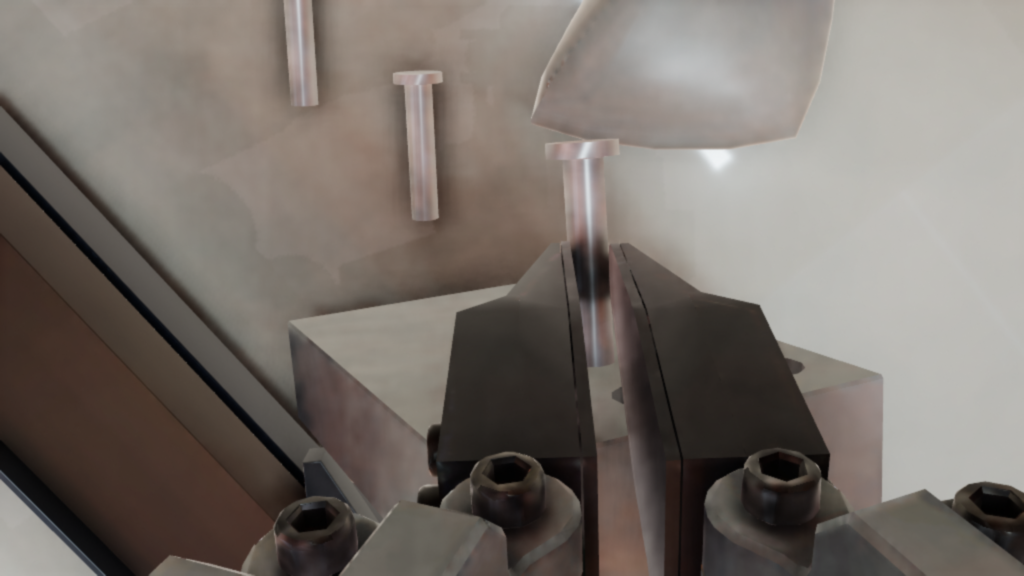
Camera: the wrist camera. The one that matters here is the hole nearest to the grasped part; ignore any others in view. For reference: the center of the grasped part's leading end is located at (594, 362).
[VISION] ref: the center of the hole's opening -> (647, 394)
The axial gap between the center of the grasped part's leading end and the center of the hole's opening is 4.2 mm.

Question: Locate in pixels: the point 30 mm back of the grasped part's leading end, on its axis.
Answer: (581, 141)
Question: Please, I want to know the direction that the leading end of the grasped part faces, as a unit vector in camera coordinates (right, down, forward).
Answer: [0.07, 0.98, 0.17]
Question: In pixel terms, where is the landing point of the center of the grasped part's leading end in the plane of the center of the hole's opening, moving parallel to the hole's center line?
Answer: (596, 391)
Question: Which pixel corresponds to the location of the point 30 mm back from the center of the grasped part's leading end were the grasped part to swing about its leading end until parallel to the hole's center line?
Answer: (583, 141)
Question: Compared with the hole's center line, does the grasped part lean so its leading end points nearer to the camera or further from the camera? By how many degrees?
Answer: Nearer, 3°
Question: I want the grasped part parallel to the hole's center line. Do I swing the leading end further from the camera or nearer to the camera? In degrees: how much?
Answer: Further, 3°
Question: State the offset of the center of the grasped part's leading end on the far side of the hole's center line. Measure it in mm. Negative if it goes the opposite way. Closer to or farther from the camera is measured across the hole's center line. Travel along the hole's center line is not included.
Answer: 1.8
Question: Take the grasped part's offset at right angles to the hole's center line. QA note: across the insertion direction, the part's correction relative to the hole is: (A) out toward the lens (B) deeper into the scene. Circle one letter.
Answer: A
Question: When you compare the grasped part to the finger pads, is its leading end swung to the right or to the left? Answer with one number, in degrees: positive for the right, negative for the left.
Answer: 2
